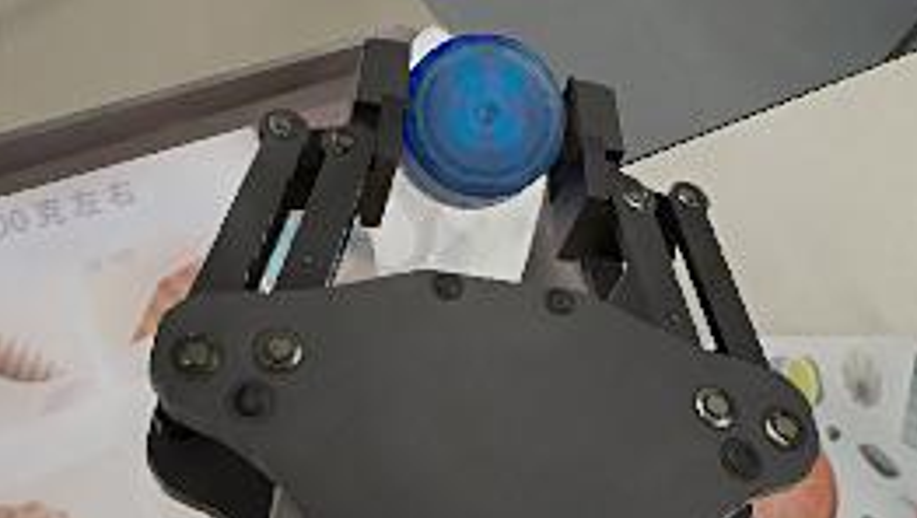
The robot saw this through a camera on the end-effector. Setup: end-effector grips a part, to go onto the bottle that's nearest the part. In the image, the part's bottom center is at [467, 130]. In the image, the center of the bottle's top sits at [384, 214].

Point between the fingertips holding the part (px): [482, 83]
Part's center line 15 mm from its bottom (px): [484, 114]
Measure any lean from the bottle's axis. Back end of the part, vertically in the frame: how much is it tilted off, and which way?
15.1°, down
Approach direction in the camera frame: [-0.34, 0.45, 0.82]
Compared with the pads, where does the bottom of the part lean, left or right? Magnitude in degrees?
Left, 0.1 deg
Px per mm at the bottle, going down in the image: 4.3
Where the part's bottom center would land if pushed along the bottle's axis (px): [423, 189]
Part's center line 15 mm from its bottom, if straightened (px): [493, 95]
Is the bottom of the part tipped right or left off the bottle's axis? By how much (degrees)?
Right, 5.4 deg
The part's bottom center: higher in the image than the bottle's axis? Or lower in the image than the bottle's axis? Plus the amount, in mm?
Higher, 7 mm
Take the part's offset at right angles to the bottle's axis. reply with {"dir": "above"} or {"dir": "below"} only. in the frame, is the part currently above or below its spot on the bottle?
{"dir": "above"}
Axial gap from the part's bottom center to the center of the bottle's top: 30 mm
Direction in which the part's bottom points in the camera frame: [-0.24, 0.22, 0.95]
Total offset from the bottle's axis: 11 mm
